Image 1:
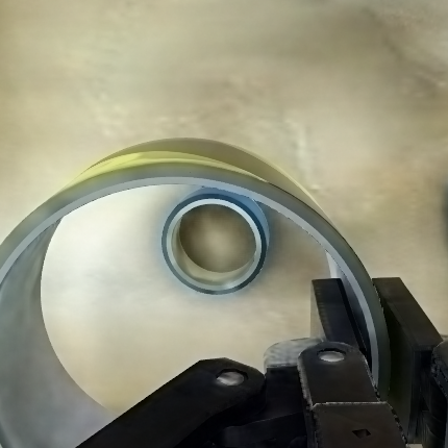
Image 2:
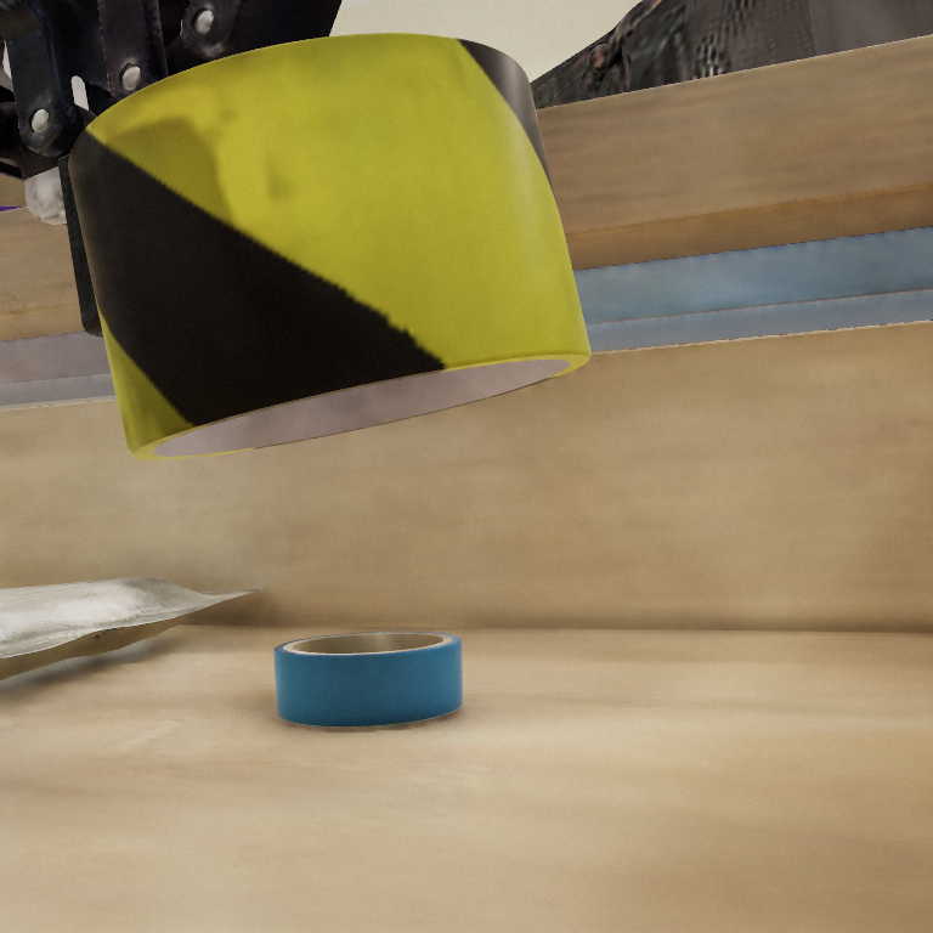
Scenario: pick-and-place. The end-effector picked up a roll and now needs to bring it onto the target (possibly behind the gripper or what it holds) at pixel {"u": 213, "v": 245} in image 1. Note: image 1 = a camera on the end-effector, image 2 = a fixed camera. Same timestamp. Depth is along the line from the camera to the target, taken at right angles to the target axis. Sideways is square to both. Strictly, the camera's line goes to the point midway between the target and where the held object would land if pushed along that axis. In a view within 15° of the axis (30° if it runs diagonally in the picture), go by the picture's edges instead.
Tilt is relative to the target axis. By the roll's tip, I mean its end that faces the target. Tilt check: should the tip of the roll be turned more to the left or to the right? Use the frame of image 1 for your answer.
right
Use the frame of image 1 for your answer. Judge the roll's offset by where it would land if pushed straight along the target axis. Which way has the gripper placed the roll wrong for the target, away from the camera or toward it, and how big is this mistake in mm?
Away from the camera, 2 mm.
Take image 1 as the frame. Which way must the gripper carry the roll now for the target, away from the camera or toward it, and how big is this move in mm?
Toward the camera, 2 mm.
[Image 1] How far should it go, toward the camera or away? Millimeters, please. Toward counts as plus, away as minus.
+2 mm
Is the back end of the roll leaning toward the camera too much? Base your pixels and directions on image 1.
Yes
